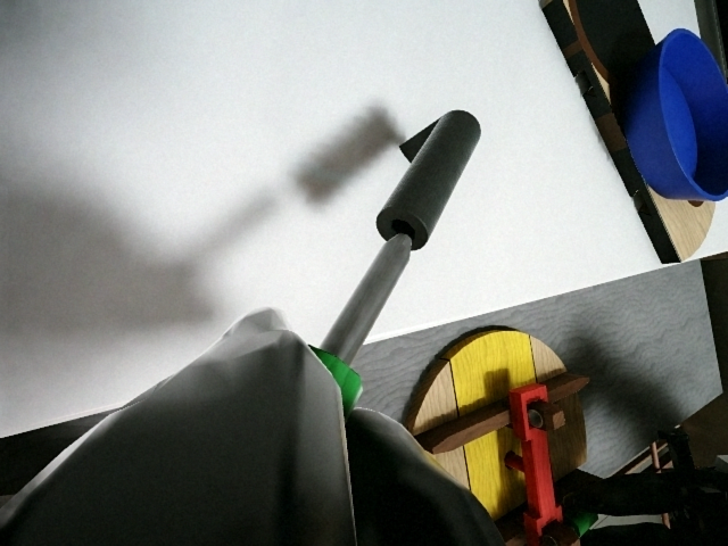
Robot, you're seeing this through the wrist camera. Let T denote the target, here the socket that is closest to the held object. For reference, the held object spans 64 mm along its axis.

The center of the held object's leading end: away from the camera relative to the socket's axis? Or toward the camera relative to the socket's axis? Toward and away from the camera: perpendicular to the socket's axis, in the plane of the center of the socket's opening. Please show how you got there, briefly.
Leading end at (404, 238), socket at (401, 230)
Gap along the axis ≈ 6.5 mm
Pushed straight in, it lands at (413, 222)
Its miss has a component of 13.9 px toward the camera
Scale that way ≈ 2.52 px/mm
Offset = 13.9 / 2.52 = 5.5 mm
Final answer: Toward
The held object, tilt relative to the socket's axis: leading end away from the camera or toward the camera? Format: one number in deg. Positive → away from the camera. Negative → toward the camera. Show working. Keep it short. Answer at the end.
If it were straight, the held object would be seen about 50° from end-on
It's seen about 50° from end-on
Its back end leans 50 - 50 = 0°
Final answer: 0
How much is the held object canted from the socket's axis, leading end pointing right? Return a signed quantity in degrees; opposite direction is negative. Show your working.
Leading end at (404, 238)
30 mm back along its center line: (348, 332)
If it were straight, that would be at (350, 334)
The difference has a component of 2.4 px left
At about 4.76 px/mm, that's 2.4 / 4.76 = 0.5 mm
Its back end leans asin(0.5 / 30) = 1° that way, so its leading end points right
Final answer: +1
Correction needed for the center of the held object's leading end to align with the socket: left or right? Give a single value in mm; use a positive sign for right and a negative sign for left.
-1.8
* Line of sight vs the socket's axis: 49 degrees
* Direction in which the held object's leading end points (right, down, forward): [0.45, -0.71, 0.54]
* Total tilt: 1 degree
